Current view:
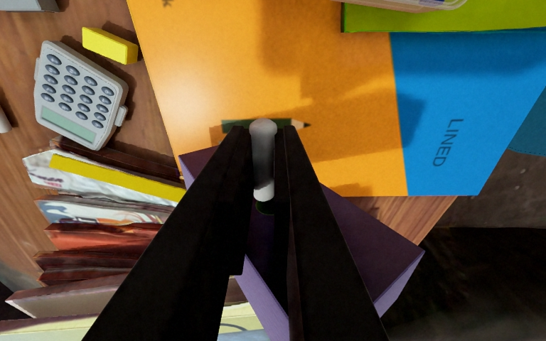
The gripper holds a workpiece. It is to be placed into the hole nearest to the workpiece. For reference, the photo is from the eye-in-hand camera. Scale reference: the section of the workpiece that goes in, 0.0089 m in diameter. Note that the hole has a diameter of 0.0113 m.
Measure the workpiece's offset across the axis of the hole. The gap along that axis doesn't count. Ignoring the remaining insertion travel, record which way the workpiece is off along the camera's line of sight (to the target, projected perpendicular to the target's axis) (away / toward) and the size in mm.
Away, 1.5 mm

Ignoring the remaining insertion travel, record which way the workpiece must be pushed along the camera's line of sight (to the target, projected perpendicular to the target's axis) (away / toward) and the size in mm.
Toward, 1.5 mm

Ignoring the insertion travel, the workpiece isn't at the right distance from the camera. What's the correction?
Bring it closer to the camera.

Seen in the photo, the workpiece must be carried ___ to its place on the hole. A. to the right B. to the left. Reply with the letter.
A

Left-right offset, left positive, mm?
2.7 mm

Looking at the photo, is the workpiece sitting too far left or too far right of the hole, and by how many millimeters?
Too far left, 2.7 mm
